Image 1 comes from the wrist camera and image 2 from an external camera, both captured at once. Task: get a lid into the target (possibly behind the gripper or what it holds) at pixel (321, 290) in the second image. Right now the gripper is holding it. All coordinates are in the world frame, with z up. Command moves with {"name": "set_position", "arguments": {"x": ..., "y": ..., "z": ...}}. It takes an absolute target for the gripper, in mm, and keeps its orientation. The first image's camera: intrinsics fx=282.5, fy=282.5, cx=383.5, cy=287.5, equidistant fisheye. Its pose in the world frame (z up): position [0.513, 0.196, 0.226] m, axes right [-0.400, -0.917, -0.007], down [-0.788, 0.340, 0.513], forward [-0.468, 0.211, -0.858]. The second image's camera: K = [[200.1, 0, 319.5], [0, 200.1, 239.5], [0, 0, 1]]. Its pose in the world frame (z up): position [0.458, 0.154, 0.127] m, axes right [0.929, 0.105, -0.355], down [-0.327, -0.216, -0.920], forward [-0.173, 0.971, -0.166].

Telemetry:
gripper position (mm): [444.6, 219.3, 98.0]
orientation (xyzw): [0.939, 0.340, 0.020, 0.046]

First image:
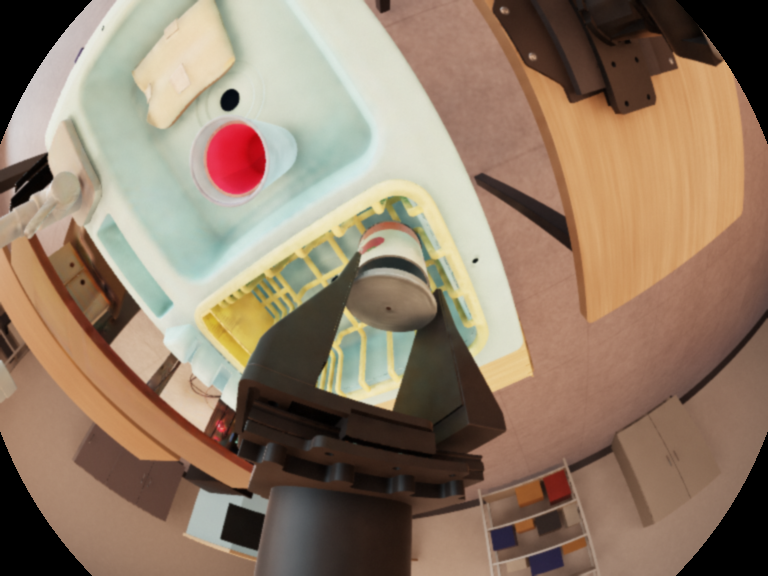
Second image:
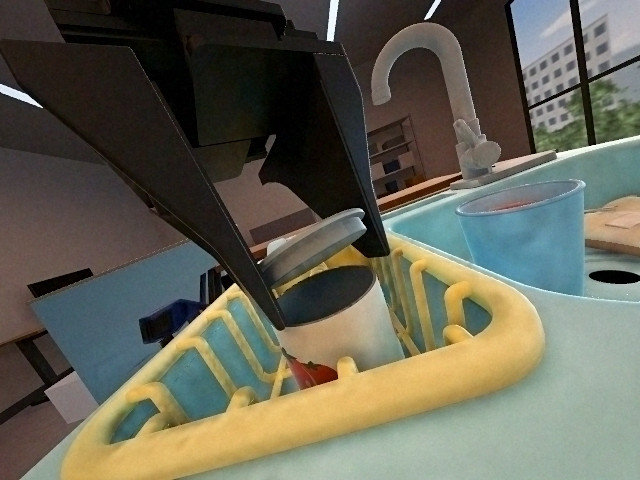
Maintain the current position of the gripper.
{"name": "set_position", "arguments": {"x": 444.6, "y": 219.3, "z": 98.0}}

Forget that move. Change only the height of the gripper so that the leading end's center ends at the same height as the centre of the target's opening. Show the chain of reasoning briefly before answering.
Now at [444.6, 219.3, 98.0]
Move by [0.0, 0.0, -12.4]
x: 444.6 + 0.0 = 444.6
y: 219.3 + 0.0 = 219.3
z: 98.0 - 12.4 = 85.6
Final answer: {"name": "set_position", "arguments": {"x": 444.6, "y": 219.3, "z": 85.6}}
